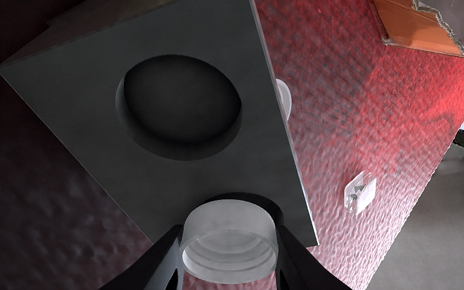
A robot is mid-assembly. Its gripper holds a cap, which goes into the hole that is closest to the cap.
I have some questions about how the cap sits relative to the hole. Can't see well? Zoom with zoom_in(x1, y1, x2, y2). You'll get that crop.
zoom_in(150, 120, 320, 290)
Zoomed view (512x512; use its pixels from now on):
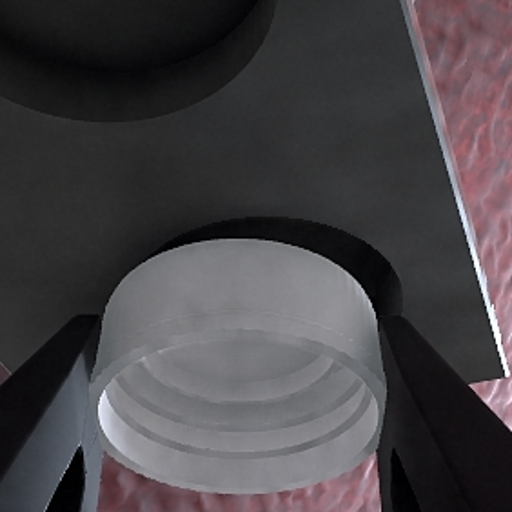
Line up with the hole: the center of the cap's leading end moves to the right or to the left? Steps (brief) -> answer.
Leading end at (240, 318), hole at (265, 308)
Gap along the axis ≈ 1.7 mm
Pushed straight in, it lands at (240, 307)
Its miss has a component of 24.8 px to the left
Scale that way ≈ 7.91 px/mm
Offset = 24.8 / 7.91 = 3.1 mm
Final answer: right
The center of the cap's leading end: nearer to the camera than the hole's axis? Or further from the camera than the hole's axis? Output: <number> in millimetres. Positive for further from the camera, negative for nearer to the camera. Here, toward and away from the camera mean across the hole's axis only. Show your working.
Leading end at (240, 318), hole at (265, 308)
Gap along the axis ≈ 1.7 mm
Pushed straight in, it lands at (240, 307)
Its miss has a component of 1.2 px nearer to the camera
Scale that way ≈ 4.82 px/mm
Offset = 1.2 / 4.82 = 0.2 mm
Final answer: -0.2
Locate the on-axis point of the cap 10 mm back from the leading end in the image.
(238, 391)
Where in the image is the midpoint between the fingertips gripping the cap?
(239, 355)
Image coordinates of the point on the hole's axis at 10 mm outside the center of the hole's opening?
(266, 379)
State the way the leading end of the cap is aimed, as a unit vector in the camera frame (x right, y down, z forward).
[0.01, -0.64, 0.77]
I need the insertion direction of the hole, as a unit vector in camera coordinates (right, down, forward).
[0.00, -0.64, 0.77]
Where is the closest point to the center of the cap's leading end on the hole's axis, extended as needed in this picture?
(265, 320)
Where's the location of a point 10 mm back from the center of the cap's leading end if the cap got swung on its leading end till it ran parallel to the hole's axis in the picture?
(239, 391)
